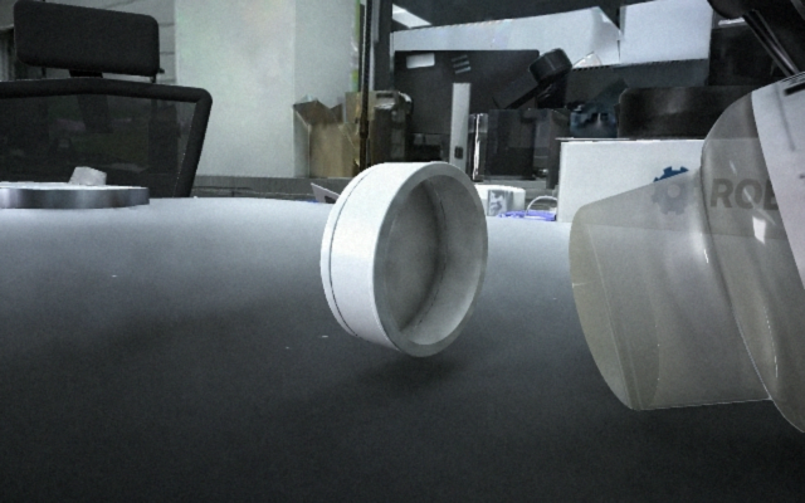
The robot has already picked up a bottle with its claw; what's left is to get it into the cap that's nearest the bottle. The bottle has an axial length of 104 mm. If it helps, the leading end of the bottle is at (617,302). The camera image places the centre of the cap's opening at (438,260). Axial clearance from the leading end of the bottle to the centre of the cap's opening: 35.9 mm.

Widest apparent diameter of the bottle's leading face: 213 px
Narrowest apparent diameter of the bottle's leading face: 73 px
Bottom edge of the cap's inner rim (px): (426,345)
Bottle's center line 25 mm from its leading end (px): (792,266)
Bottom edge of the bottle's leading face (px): (642,409)
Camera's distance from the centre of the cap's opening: 11.5 cm
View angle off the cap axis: 55.6°
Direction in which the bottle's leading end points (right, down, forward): [-0.74, 0.26, 0.61]
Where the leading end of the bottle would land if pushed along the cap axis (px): (442,275)

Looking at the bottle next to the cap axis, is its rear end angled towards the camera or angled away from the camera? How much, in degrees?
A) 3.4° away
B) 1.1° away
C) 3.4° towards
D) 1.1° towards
C

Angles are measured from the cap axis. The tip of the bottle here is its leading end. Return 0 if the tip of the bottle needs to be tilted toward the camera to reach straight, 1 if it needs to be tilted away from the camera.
0

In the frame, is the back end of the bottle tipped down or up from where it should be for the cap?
up

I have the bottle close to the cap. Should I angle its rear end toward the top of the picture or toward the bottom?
Bottom

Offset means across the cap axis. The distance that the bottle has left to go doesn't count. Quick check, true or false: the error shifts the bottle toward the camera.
False
